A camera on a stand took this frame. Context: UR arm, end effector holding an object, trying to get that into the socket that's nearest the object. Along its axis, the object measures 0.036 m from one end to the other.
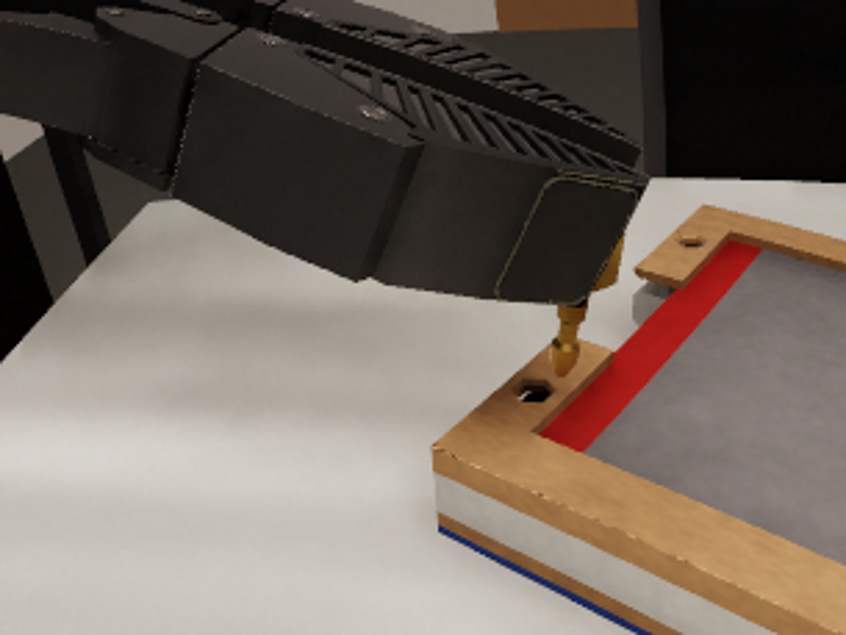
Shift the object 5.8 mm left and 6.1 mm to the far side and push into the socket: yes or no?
No. Tilt the object's tail end 9 deg left, pivoting on its leading end. Then make that move, and guide it straight in.
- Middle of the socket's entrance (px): (533, 390)
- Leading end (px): (560, 374)
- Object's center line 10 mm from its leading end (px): (567, 334)
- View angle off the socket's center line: 55 deg
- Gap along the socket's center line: 8.2 mm
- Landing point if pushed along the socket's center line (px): (560, 406)
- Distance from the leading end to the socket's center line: 8.5 mm
